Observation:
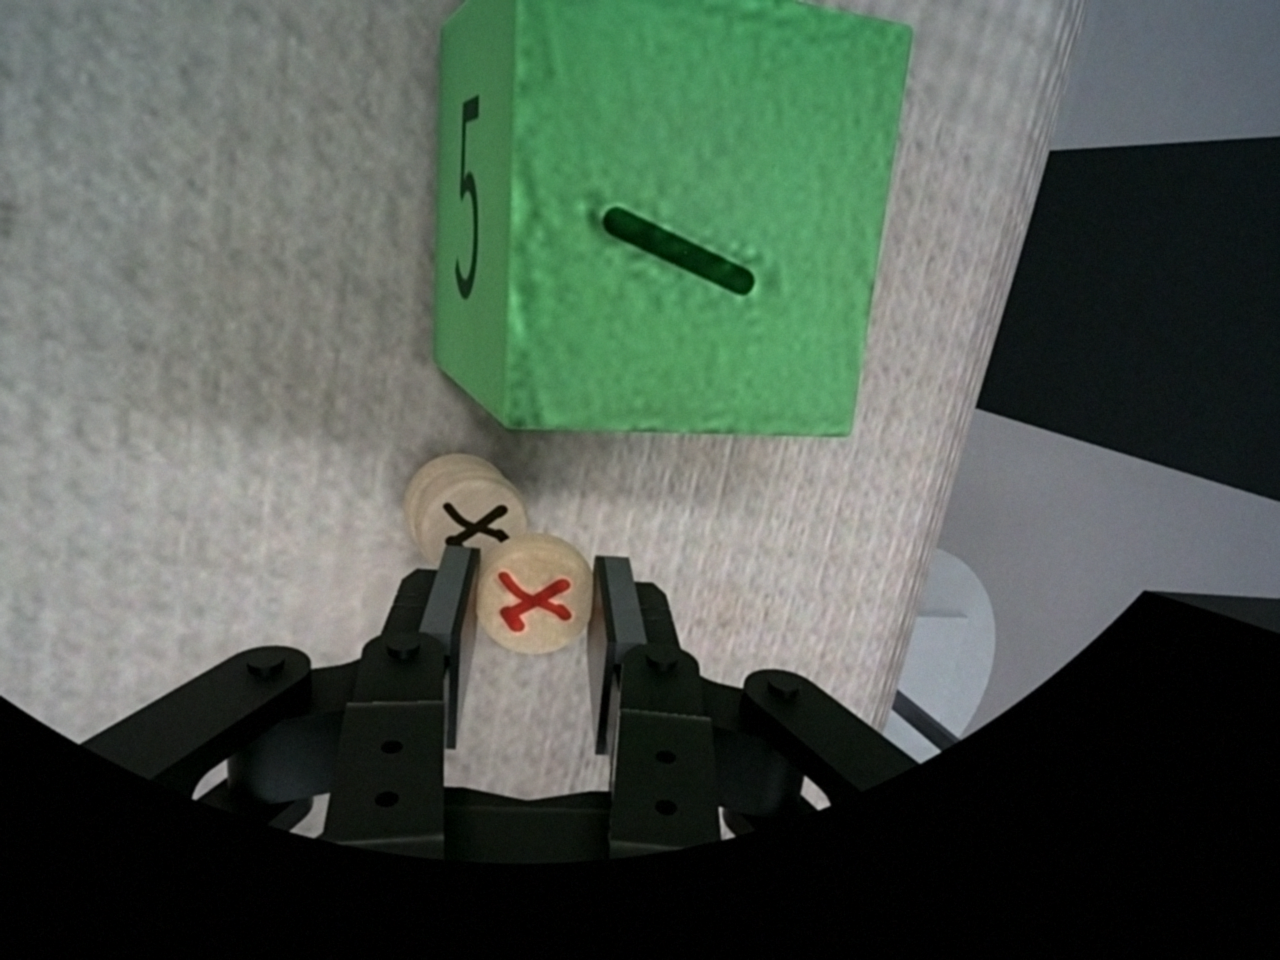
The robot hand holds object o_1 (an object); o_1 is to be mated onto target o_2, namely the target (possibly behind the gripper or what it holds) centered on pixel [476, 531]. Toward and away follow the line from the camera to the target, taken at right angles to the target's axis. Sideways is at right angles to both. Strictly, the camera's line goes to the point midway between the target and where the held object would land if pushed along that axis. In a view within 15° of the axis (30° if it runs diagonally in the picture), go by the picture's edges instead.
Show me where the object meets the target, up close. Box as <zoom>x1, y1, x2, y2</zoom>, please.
<zoom>360, 370, 660, 670</zoom>
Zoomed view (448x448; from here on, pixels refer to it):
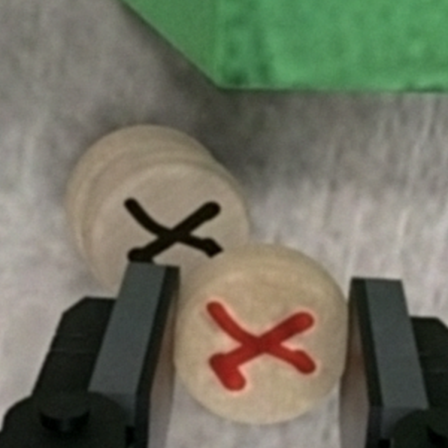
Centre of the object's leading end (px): [262, 317]
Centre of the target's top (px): [173, 240]
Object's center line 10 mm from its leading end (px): [260, 350]
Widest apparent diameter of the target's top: 163 px
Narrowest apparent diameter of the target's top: 146 px
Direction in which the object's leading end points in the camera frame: [-0.09, -0.33, 0.94]
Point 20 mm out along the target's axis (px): [202, 292]
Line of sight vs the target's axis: 23°
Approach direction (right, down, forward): [-0.35, -0.29, 0.89]
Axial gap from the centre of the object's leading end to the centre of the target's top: 14 mm
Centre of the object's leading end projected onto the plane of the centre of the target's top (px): [239, 281]
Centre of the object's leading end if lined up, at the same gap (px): [192, 275]
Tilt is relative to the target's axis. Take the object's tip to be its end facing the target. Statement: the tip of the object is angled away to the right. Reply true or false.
true
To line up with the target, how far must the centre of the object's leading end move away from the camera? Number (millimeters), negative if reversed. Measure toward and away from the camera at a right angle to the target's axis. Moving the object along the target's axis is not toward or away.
-11
